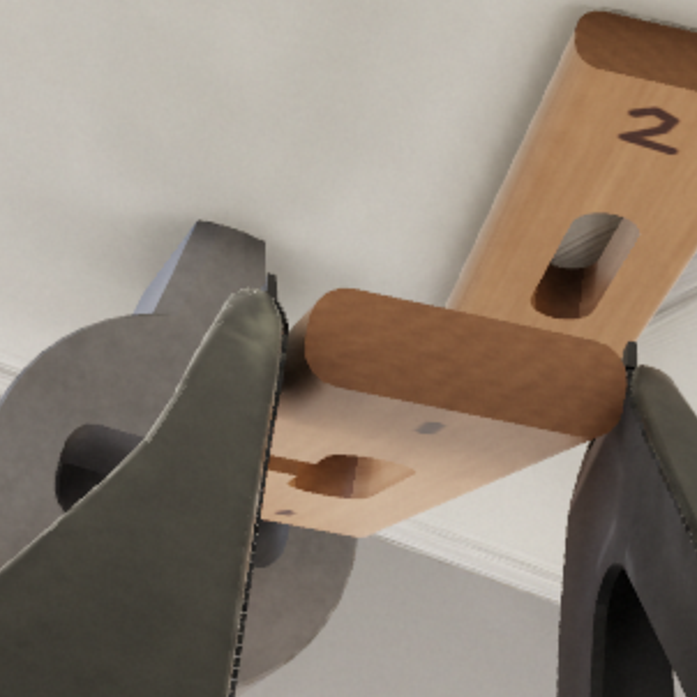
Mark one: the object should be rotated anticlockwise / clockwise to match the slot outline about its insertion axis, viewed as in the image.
clockwise
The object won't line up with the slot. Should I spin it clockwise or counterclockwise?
Spin it 3° clockwise.
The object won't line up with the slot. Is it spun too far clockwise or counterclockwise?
It's spun 3° too far counterclockwise.
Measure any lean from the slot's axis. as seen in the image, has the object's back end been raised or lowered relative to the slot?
it's been lowered.
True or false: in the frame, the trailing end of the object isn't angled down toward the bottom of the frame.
False
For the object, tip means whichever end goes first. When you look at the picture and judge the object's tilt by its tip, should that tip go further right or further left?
The tip should go further left.
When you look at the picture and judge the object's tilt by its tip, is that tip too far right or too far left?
The tip is too far right.
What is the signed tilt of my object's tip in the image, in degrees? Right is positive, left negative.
9°
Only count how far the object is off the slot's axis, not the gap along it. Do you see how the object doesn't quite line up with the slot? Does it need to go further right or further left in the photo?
It needs to go further left.
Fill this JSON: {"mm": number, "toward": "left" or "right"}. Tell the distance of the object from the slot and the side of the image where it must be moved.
{"mm": 7.3, "toward": "left"}
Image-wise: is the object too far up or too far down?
Too far down
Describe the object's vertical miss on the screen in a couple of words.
Too far down
